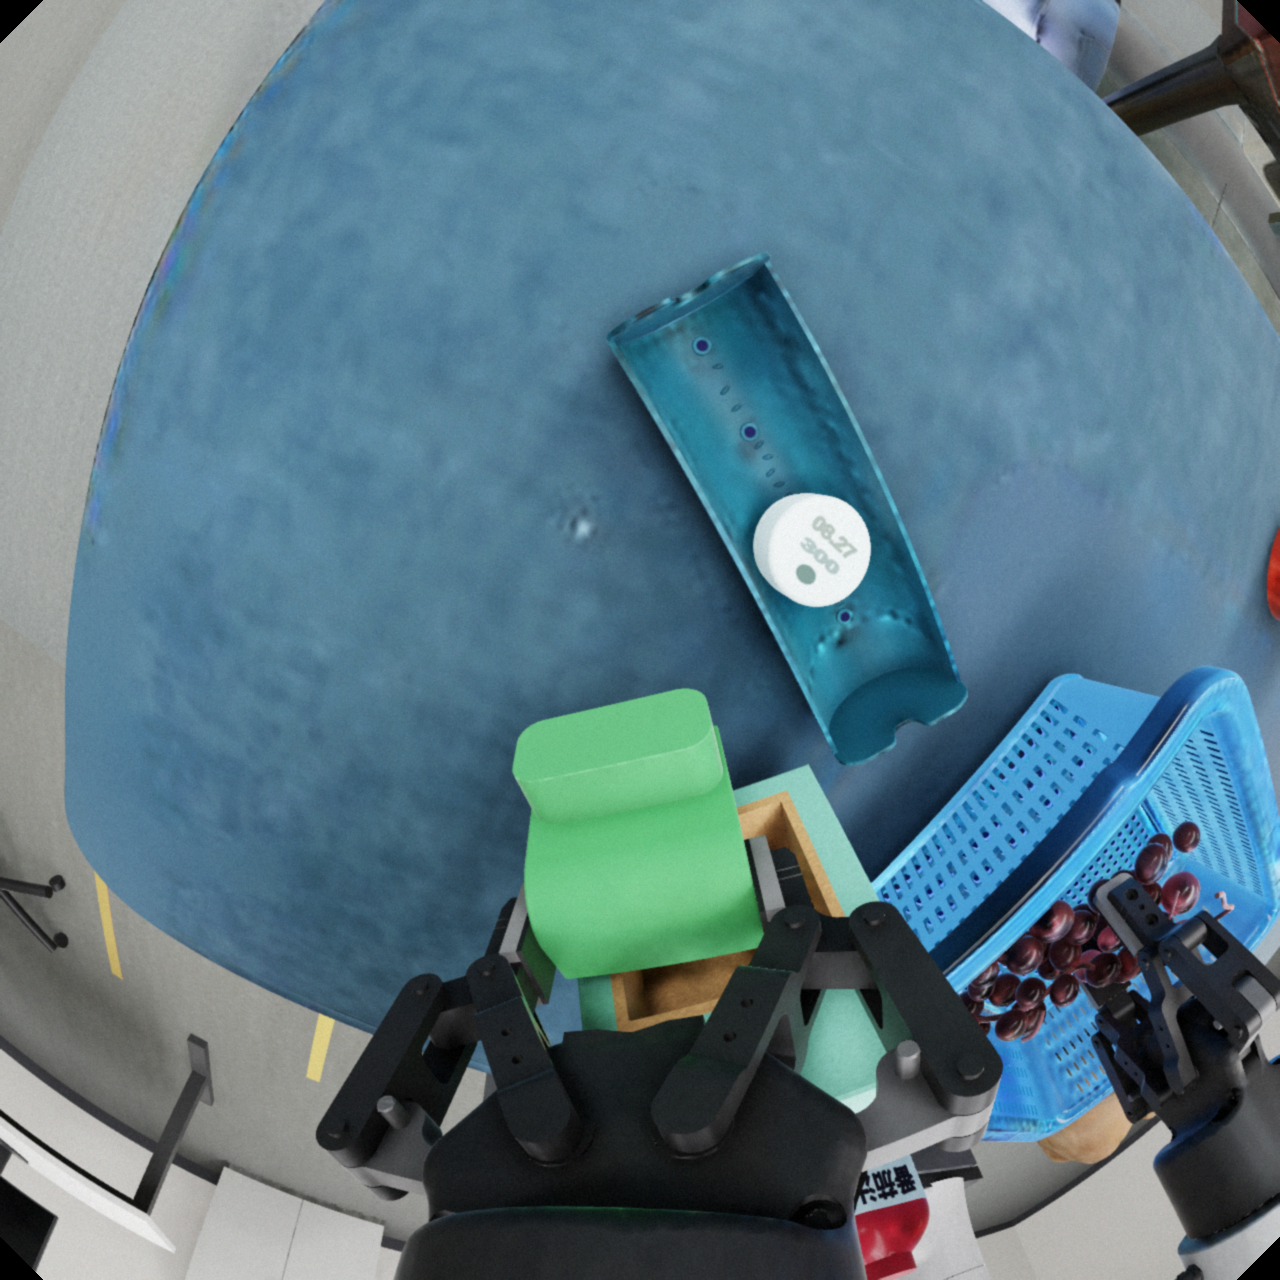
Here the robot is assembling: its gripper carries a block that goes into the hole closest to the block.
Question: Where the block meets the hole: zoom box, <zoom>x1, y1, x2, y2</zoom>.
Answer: <zoom>370, 620, 900, 1150</zoom>
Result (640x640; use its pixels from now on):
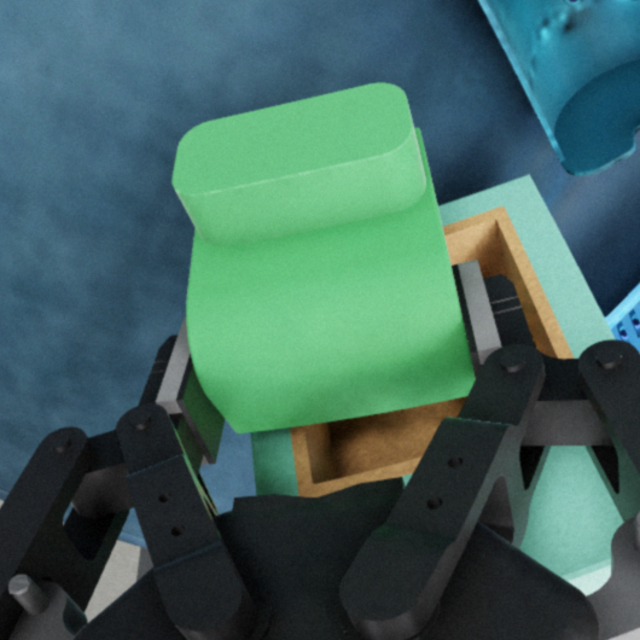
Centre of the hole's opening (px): (415, 342)
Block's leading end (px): (346, 320)
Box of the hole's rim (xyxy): [284, 218, 577, 484]
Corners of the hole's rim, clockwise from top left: (284, 285), (495, 218), (577, 404), (312, 484)
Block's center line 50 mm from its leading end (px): (296, 200)
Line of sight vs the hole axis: 33°
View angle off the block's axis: 37°
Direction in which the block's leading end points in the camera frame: [0.25, 0.82, 0.51]
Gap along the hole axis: 5.6 mm
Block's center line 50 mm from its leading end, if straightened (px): (290, 202)
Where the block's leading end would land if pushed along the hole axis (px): (351, 330)
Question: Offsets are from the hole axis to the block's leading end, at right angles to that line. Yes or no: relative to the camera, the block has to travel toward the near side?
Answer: Yes
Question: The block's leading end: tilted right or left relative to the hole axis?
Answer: Left
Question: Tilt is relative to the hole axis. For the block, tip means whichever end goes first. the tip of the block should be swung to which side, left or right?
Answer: right
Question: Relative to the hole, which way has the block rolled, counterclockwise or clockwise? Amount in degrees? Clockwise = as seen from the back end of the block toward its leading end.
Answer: Clockwise, 6°
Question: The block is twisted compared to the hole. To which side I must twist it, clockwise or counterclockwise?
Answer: Counterclockwise
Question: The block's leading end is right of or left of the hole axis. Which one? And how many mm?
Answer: Left, 14.8 mm
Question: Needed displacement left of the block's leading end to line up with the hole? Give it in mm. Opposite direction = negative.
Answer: -14.8
